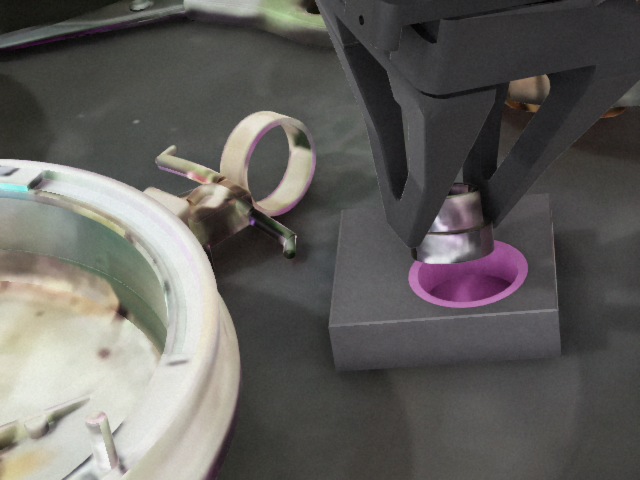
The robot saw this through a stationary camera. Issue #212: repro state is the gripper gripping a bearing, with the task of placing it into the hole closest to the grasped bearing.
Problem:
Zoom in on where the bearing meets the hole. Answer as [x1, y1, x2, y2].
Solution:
[360, 140, 600, 380]
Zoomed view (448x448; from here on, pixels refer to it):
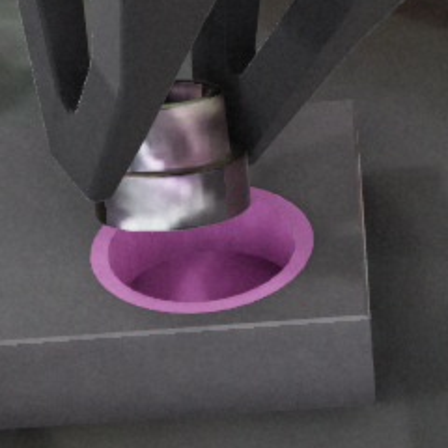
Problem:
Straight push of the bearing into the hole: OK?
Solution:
Not yet. Swing the bearing's upper end 19° closer to the camera, pivoting on its bottom. Shift the bearing 3.7 mm right. Then guide it straight in.
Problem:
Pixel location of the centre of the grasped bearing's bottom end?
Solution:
(173, 210)
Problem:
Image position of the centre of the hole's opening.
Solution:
(201, 246)
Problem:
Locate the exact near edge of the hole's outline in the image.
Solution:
(208, 301)
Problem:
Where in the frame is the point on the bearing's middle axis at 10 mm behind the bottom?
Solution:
(167, 149)
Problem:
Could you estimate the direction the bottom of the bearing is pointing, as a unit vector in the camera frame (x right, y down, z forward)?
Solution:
[0.10, 0.96, 0.25]
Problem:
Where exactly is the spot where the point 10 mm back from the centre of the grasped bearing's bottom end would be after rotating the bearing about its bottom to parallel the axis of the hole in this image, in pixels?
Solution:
(166, 157)
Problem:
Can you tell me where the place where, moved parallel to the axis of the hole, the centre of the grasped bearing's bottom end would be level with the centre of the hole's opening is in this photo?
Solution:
(177, 243)
